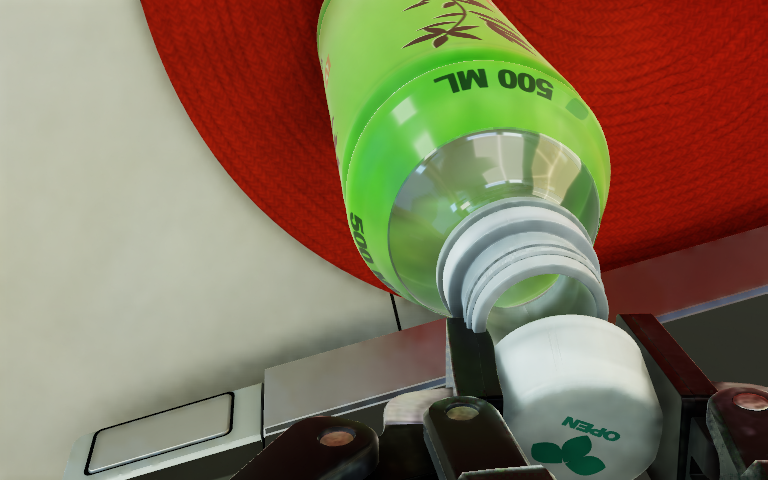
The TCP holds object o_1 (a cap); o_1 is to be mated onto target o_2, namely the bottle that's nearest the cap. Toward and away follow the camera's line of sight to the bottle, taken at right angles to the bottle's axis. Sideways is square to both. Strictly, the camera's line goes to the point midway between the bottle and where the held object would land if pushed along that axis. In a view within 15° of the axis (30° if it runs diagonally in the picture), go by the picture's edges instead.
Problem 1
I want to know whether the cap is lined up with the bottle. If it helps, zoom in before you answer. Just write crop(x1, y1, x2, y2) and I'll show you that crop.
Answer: crop(400, 190, 690, 480)
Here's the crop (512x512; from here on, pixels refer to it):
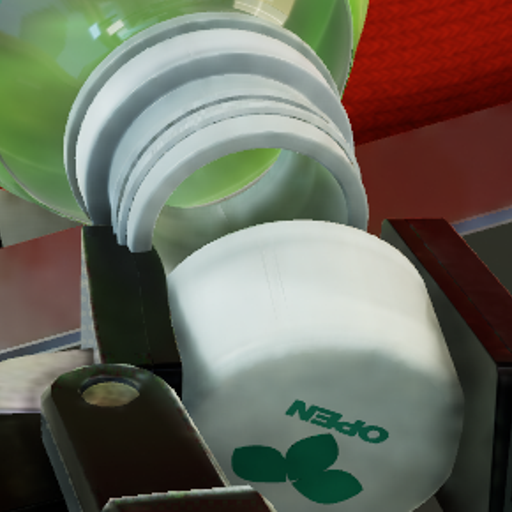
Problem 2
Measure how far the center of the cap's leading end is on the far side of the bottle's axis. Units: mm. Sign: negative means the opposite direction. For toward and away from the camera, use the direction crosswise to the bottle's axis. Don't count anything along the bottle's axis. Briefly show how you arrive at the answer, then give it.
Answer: Leading end at [283, 324], bottle at [251, 236]
Gap along the axis ≈ 5.1 mm
Pushed straight on, it lands at [269, 295]
Its miss has a component of 61.2 px farther from the camera
Scale that way ≈ 7.45 px/mm
Offset = 61.2 / 7.45 = 8.2 mm
Answer: 8.2
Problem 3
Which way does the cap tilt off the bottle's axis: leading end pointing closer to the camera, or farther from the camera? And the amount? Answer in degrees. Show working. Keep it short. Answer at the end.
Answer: Leading end at [283, 324]
10 mm back along its center line: [300, 395]
If it were straight, that would be at [312, 386]
The difference has a component of 4.1 px farther from the camera
At about 7.57 px/mm, that's 4.1 / 7.57 = 0.5 mm
Its back end leans asin(0.5 / 10) = 3° that way, so its leading end points closer to the camera
Answer: Closer, 3°
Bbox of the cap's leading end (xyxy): [140, 213, 427, 423]
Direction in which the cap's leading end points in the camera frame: [0.00, -0.58, 0.82]
